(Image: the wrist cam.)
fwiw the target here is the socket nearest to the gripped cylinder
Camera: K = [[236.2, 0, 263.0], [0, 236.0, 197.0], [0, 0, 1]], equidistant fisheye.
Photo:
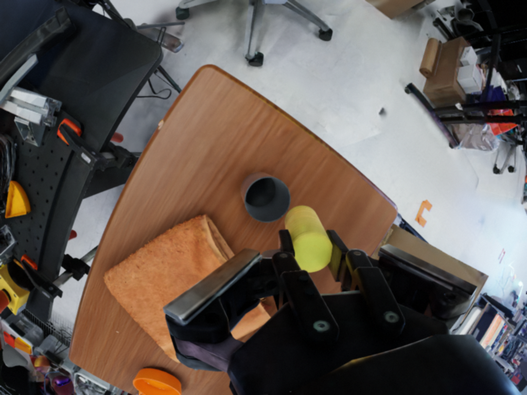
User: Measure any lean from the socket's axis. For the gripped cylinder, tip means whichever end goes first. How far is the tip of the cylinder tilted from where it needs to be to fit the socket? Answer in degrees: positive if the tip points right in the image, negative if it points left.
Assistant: +11.3°
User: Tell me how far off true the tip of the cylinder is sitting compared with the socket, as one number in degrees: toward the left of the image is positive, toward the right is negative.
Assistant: -11.3°
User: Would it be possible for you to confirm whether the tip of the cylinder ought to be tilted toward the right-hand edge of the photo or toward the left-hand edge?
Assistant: It ought to be tilted toward the left-hand edge.
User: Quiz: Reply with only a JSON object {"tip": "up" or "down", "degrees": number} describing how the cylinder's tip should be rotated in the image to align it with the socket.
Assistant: {"tip": "down", "degrees": 4.6}
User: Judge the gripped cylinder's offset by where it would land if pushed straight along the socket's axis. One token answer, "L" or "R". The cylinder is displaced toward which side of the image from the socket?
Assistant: R
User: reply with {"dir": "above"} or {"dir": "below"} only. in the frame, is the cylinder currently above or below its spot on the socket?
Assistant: {"dir": "below"}
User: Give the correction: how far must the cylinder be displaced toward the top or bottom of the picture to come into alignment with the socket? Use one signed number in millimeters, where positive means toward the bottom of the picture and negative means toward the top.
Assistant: -16 mm
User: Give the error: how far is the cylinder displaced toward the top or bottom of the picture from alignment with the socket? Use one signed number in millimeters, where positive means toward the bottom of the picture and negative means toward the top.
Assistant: +16 mm
